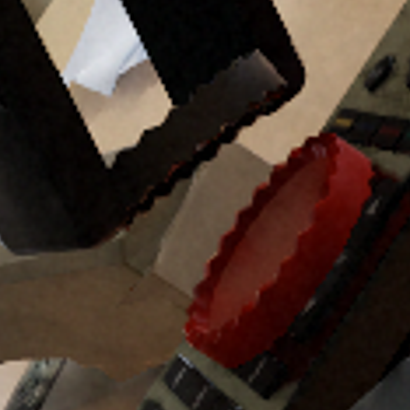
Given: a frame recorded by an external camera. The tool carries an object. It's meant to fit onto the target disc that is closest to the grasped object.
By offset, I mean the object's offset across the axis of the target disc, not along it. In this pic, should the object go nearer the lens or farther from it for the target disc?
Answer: Nearer

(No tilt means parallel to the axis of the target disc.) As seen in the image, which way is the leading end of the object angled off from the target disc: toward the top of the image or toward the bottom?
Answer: bottom

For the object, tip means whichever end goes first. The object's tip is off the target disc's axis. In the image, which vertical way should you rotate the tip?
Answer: Up

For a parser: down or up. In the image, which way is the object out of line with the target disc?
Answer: up

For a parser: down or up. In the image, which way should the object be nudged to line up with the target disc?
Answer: down

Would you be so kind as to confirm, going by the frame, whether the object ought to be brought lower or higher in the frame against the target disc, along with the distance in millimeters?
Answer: Lower, 2.4 mm

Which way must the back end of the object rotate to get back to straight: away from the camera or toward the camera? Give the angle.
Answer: Toward the camera, 15.9°
